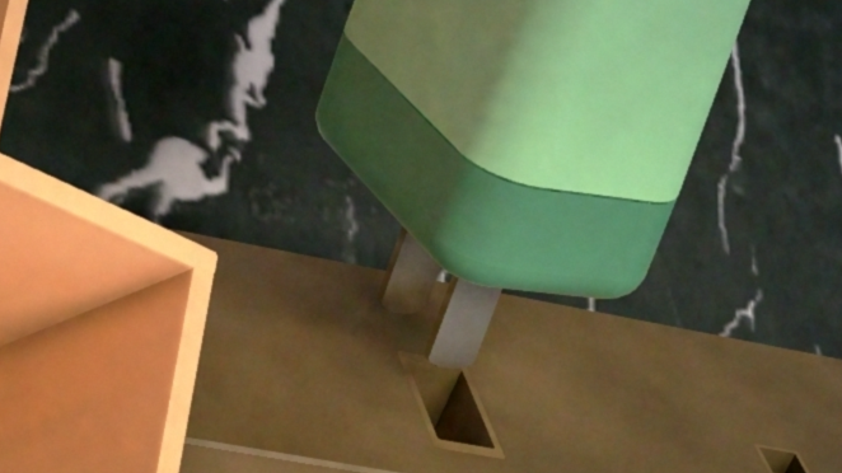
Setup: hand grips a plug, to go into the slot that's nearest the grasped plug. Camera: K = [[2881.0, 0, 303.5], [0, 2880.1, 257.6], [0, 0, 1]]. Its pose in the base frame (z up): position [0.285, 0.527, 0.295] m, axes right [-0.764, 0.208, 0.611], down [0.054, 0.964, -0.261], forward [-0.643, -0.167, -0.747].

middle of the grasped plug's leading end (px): [421, 338]
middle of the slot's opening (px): [450, 403]
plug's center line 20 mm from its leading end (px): [479, 184]
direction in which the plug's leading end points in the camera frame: [-0.31, 0.88, 0.37]
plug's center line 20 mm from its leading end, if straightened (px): [486, 195]
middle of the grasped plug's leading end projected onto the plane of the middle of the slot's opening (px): [408, 365]

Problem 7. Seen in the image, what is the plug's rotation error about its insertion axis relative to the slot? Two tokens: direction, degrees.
anticlockwise 10

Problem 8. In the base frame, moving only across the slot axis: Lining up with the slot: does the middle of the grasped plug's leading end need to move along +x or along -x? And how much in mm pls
0.8 mm -x

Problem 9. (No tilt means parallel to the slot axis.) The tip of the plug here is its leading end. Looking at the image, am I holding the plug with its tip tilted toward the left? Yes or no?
No

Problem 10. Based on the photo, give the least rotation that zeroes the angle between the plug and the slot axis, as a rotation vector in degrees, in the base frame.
[-7, 2, 2]

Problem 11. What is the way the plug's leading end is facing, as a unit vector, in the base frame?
[0.04, 0.72, -0.70]

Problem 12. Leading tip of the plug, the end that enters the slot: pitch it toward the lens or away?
Away

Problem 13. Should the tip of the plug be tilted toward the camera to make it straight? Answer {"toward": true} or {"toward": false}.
{"toward": false}

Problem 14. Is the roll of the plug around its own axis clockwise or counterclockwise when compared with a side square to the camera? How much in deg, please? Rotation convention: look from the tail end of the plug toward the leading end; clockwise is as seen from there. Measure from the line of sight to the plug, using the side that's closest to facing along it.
35 deg counterclockwise

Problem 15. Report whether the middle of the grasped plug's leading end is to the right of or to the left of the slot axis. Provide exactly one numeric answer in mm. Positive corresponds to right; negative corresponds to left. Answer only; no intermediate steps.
-6.1

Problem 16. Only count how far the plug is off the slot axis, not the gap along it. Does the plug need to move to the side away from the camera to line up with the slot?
No
